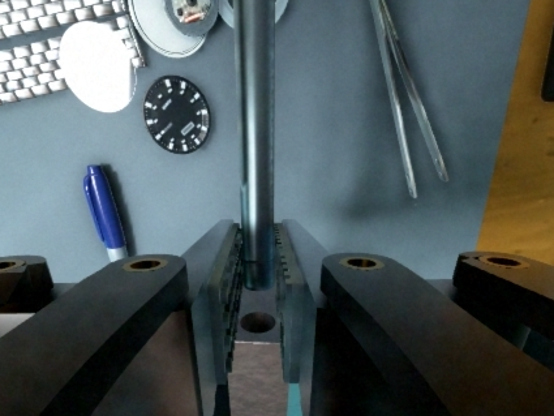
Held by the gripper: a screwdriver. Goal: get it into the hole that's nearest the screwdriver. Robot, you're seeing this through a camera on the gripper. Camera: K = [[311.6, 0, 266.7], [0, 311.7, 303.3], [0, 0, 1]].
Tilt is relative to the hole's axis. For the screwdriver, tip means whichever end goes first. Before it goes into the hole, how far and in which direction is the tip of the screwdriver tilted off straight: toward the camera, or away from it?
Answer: 9.0° toward the camera
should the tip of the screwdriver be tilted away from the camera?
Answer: yes
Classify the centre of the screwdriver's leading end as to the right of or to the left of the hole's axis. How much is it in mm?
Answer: Right, 0.4 mm
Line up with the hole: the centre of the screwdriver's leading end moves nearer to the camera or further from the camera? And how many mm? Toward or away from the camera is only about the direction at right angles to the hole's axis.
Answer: 0.0 mm
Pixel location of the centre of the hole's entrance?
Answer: (257, 322)
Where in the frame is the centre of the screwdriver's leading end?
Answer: (258, 285)
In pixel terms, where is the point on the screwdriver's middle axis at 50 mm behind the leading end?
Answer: (256, 127)
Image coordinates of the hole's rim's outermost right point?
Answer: (275, 321)
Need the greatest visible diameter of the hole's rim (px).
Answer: 36 px
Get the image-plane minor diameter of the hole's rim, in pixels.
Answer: 21 px
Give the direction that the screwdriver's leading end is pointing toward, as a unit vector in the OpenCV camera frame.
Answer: [0.00, 0.91, 0.41]
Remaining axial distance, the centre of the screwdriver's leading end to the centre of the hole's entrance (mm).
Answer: 16.3 mm
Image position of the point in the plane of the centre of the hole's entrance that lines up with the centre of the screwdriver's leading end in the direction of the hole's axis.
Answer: (258, 322)
